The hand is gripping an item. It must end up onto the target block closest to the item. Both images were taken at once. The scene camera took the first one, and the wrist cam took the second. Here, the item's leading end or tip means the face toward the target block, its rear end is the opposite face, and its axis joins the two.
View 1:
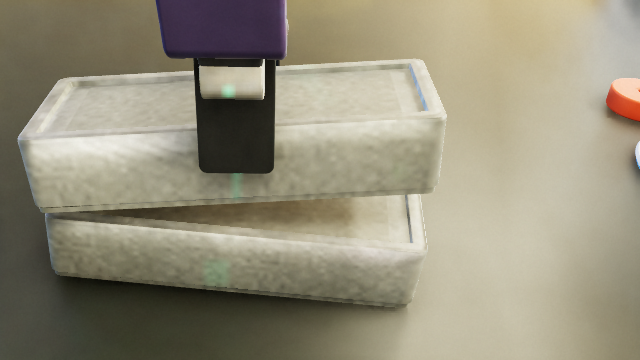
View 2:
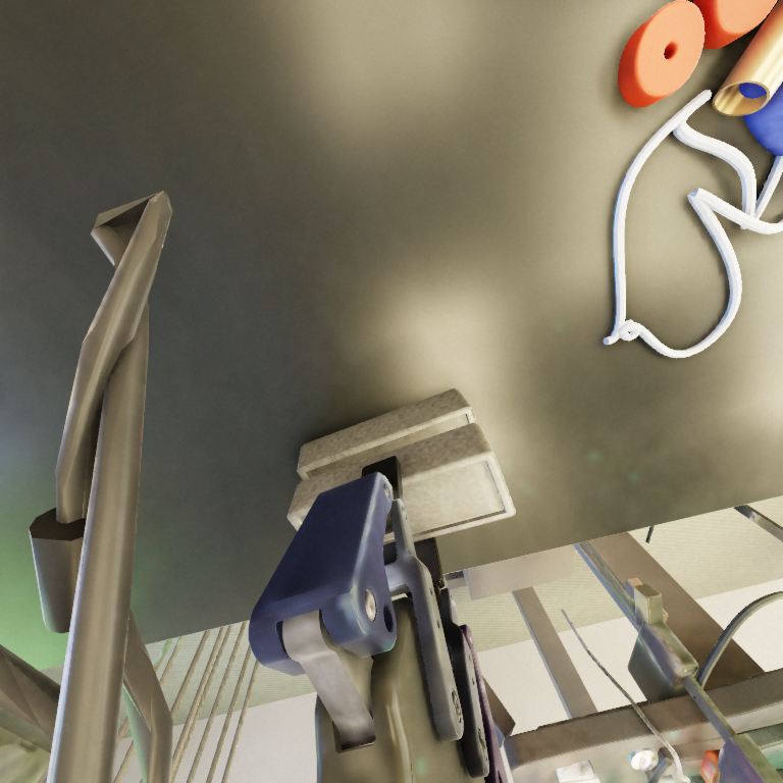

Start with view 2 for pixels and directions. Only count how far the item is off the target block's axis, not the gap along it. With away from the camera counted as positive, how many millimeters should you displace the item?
-3 mm
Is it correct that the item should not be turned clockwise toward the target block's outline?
No
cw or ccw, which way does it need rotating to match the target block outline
cw
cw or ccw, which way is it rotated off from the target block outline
ccw
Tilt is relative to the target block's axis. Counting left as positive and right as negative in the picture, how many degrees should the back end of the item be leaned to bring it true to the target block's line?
-8°
